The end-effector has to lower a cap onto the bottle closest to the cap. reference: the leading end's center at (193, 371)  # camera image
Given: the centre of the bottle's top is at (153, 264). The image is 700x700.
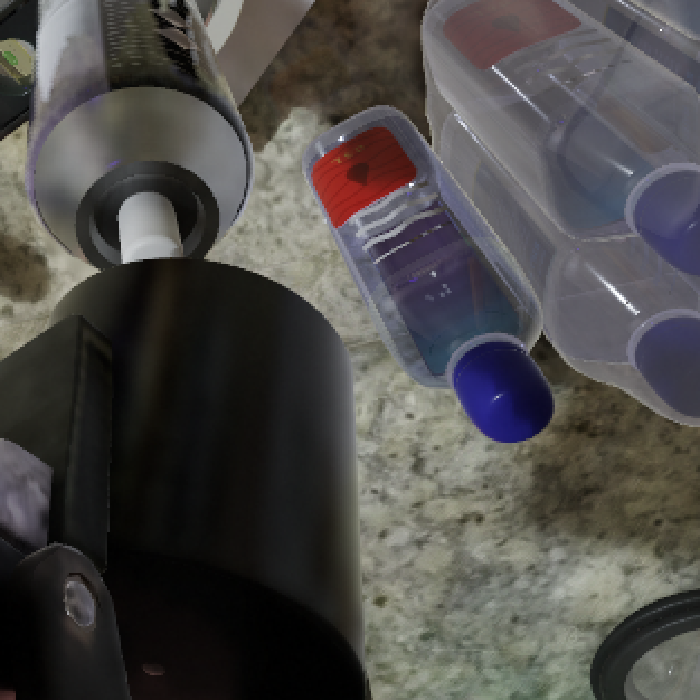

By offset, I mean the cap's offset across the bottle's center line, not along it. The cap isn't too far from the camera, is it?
Yes, it is.
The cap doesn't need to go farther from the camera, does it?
No, it doesn't.
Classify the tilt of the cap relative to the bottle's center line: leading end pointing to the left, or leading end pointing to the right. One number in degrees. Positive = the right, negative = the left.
15
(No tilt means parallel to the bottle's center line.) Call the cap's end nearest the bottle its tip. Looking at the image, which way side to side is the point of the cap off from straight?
Right
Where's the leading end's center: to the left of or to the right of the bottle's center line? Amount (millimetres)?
Right, 3.8 mm
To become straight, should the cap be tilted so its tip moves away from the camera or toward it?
It should be tilted so its tip moves away from the camera.
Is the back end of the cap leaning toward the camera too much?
No
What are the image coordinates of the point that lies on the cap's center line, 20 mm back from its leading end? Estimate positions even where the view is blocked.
(179, 479)
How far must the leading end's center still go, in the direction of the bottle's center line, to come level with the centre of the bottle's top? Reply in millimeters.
27.8 mm
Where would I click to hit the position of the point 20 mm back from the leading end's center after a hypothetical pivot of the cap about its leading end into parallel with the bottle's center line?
(211, 467)
